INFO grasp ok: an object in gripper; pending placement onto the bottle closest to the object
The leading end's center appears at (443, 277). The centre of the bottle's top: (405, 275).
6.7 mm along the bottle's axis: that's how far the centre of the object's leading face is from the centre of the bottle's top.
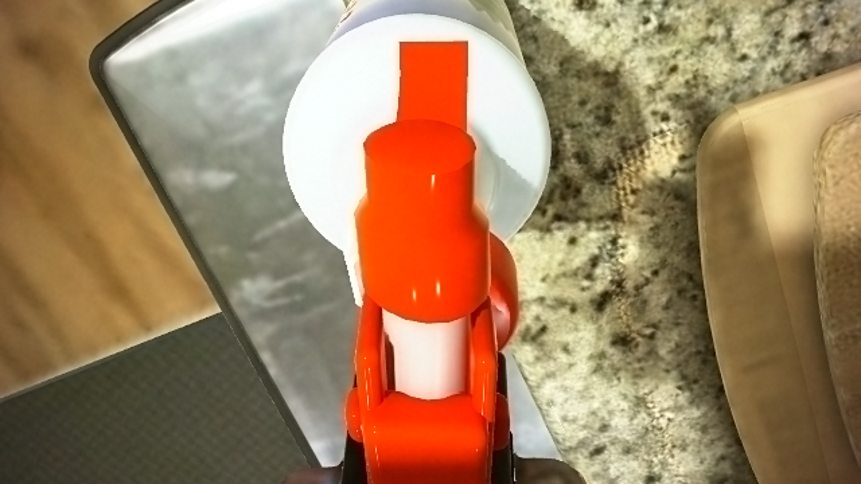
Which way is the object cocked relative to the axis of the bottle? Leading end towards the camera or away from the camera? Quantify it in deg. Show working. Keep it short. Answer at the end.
Leading end at (443, 277)
50 mm back along its center line: (436, 448)
If it were straight, that would be at (442, 405)
The difference has a component of 46.9 px away from the camera
At about 4.6 px/mm, that's 46.9 / 4.6 = 10.2 mm
Its rear end leans asin(10.2 / 50) = 12° that way, so its leading end points towards the camera
Answer: 12 degrees towards
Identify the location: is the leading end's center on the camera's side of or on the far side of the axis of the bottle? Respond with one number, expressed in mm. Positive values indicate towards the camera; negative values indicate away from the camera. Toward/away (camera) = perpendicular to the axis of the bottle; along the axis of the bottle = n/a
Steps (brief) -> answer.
Leading end at (443, 277), bottle at (405, 275)
Gap along the axis ≈ 6.7 mm
Pushed straight on, it lands at (443, 264)
Its miss has a component of 13.0 px towards the camera
Scale that way ≈ 3.86 px/mm
Offset = 13.0 / 3.86 = 3.4 mm
Answer: 3.4
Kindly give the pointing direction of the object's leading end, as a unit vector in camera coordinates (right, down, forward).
[0.04, -0.59, 0.80]
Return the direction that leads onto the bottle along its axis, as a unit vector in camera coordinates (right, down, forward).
[0.02, -0.42, 0.91]
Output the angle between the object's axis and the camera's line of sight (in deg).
39
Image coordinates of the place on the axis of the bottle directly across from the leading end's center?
(404, 289)
